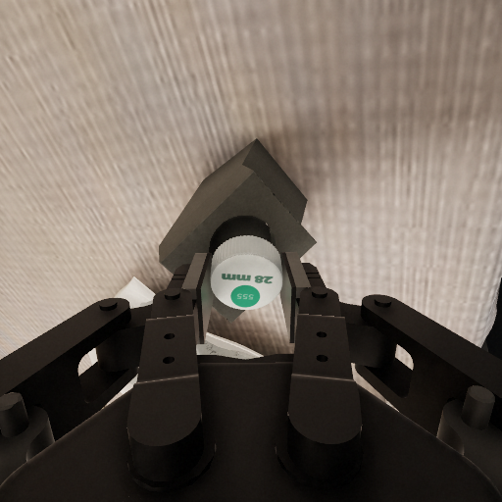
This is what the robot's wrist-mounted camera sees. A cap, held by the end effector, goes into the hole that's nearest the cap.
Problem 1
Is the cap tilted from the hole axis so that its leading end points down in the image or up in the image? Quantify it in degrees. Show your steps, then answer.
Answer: Leading end at (246, 264)
10 mm back along its center line: (246, 278)
If it were straight, that would be at (251, 273)
The difference has a component of 5.4 px down in the image
At about 2.2 px/mm, that's 5.4 / 2.2 = 2.5 mm
Its tail end leans asin(2.5 / 10) = 14° that way, so its leading end points up in the image
Final answer: Up, 14°
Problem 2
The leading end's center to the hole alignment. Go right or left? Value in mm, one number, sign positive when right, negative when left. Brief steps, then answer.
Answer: Leading end at (246, 264), hole at (243, 248)
Gap along the axis ≈ 15.2 mm
Pushed straight in, it lands at (239, 253)
Its miss has a component of 3.6 px left
Scale that way ≈ 2.05 px/mm
Offset = 3.6 / 2.05 = 1.8 mm
Final answer: 1.8
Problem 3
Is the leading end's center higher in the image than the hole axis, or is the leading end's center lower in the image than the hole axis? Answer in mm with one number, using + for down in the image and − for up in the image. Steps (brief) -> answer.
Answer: Leading end at (246, 264), hole at (243, 248)
Gap along the axis ≈ 15.2 mm
Pushed straight in, it lands at (239, 253)
Its miss has a component of 4.5 px down in the image
Scale that way ≈ 1.97 px/mm
Offset = 4.5 / 1.97 = 2.3 mm
Final answer: 2.3
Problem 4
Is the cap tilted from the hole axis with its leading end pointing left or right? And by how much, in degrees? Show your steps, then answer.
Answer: Leading end at (246, 264)
10 mm back along its center line: (246, 278)
If it were straight, that would be at (251, 273)
The difference has a component of 4.9 px left
At about 2.34 px/mm, that's 4.9 / 2.34 = 2.1 mm
Its tail end leans asin(2.1 / 10) = 12° that way, so its leading end points right
Final answer: Right, 12°
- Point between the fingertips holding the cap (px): (246, 279)
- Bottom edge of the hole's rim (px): (243, 279)
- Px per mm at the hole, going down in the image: 2.0
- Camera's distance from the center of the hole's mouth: 17.6 cm
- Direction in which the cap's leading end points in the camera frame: [-0.02, -0.56, 0.83]
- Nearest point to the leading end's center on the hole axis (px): (250, 259)
